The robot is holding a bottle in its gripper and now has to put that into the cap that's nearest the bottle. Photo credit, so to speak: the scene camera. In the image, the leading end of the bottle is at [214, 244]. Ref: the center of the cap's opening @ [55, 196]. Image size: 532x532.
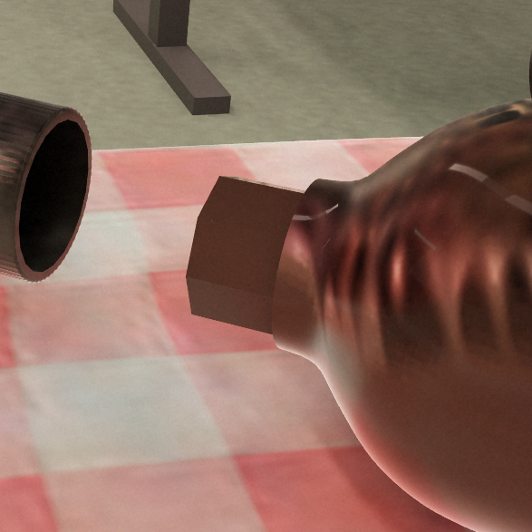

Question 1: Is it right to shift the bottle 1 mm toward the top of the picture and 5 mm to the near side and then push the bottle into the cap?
Yes. It's already straight, so go ahead.

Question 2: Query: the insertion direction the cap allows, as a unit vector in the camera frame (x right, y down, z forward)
[-0.91, -0.25, 0.33]

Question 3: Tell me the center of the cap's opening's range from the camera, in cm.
20.7 cm

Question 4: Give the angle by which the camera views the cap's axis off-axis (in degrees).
66.9°

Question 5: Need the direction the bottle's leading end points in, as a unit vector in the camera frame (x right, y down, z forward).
[-0.90, -0.23, 0.36]

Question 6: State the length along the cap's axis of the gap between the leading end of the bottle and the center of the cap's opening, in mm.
26 mm

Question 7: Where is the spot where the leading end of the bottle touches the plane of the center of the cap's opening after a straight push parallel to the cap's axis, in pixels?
[64, 208]

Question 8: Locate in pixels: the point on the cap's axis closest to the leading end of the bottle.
[207, 233]

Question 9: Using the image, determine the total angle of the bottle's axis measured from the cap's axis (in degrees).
2.1°
